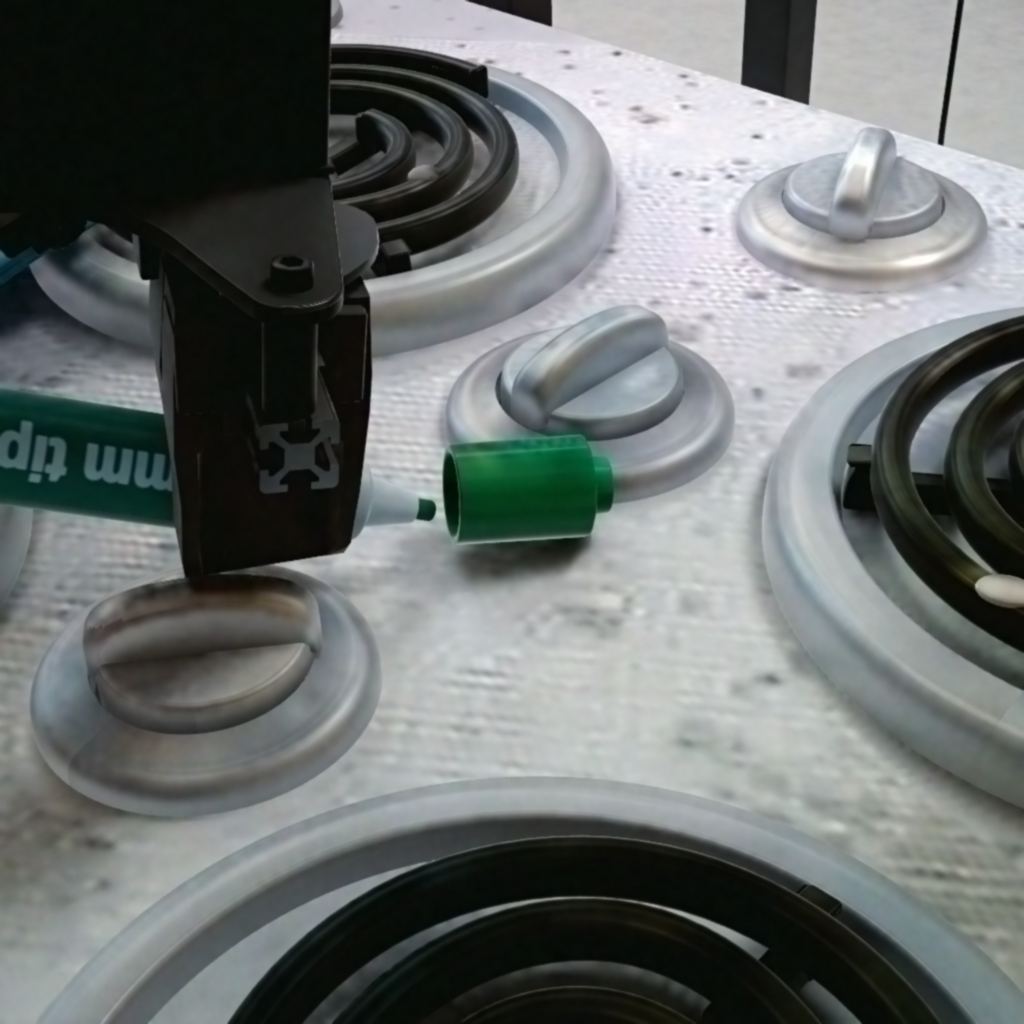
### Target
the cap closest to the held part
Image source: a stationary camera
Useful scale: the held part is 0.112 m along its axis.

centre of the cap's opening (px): (451, 494)
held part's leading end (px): (433, 511)
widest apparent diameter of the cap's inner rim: 83 px
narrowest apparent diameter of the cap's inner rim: 14 px
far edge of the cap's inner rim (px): (443, 495)
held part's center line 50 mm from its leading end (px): (139, 466)
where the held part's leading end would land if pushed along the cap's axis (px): (452, 509)

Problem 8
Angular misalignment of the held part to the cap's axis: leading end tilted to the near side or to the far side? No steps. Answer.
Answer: far side

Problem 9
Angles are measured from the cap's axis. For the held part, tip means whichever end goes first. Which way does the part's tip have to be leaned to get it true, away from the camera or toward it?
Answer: Toward
